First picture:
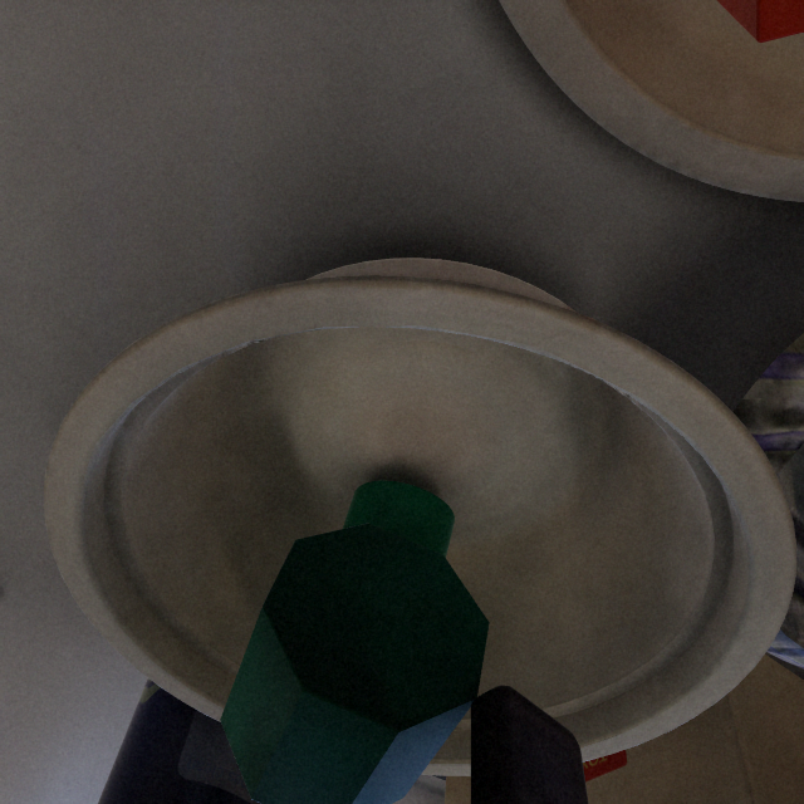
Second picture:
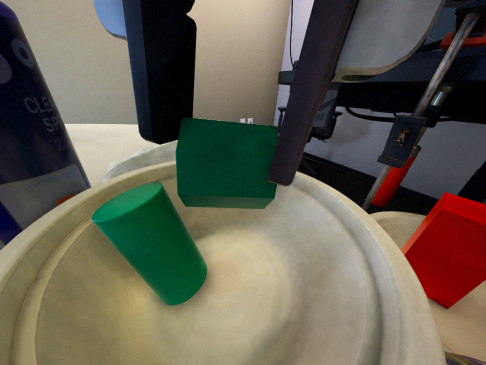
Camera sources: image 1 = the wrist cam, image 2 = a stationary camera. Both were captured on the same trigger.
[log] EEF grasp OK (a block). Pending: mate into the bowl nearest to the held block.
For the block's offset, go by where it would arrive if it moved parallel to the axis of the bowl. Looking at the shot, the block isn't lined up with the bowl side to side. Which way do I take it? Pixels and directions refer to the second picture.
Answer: Left
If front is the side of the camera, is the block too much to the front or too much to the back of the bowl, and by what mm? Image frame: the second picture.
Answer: Too much to the back, 6.4 mm.
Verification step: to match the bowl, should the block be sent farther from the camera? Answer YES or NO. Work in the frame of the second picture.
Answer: NO
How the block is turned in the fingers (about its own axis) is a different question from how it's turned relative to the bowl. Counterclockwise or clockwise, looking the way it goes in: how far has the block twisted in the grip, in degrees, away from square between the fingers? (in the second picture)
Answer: counterclockwise, 24.3 degrees
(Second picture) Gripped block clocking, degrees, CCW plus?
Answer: +24.3°
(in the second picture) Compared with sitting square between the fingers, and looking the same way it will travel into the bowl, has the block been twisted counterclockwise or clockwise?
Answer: counterclockwise
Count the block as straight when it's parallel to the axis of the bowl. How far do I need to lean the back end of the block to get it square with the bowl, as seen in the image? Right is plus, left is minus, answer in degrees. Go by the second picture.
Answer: -2.9°
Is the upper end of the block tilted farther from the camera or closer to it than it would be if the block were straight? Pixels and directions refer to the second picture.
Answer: farther
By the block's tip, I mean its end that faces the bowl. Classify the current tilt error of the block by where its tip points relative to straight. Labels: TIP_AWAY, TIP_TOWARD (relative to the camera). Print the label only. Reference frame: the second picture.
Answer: TIP_TOWARD
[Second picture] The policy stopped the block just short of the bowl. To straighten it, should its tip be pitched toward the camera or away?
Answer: Its tip should be pitched away from the camera.
